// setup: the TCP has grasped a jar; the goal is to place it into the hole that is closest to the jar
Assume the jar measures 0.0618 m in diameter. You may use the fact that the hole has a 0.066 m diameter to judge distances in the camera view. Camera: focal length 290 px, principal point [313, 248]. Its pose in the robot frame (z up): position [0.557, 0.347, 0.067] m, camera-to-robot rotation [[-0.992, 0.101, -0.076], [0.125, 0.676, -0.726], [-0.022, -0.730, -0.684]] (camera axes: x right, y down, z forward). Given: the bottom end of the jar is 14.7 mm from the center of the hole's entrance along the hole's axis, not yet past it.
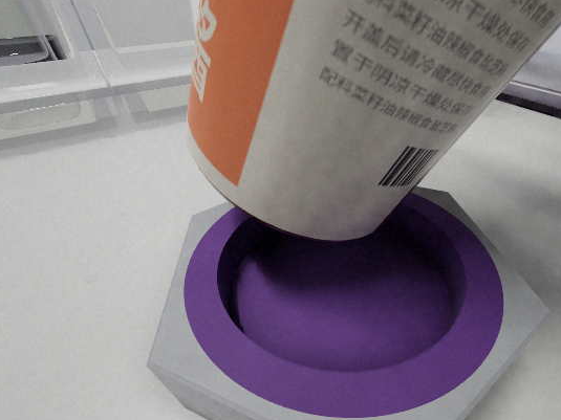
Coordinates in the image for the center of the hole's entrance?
[338, 253]

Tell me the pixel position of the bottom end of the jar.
[295, 166]

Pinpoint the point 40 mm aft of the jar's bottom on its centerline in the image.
[366, 14]

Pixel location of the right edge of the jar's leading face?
[377, 196]

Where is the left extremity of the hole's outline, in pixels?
[220, 256]

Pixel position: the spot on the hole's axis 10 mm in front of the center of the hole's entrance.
[339, 225]

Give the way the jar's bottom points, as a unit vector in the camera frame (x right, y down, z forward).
[-0.41, 0.58, 0.71]

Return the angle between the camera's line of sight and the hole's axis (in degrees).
46°

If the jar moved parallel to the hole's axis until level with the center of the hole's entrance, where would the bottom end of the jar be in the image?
[298, 206]

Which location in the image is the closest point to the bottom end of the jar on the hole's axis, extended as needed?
[340, 210]

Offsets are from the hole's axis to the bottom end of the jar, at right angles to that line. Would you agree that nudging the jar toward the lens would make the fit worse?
No

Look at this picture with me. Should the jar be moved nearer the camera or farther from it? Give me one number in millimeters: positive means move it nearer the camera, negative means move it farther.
+23 mm

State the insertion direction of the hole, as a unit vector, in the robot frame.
[0.00, 0.00, -1.00]

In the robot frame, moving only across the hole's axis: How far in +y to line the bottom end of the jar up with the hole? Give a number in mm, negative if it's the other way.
24

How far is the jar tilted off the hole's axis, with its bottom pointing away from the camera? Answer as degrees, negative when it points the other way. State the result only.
8

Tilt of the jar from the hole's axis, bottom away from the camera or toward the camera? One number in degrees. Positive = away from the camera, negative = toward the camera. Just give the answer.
8

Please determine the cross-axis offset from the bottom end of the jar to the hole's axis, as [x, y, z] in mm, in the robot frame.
[-9.1, 24.3, 0.0]

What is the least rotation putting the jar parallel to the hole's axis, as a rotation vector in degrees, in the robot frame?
[10, 24, 0]

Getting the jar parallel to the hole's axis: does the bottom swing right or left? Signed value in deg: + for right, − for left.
25
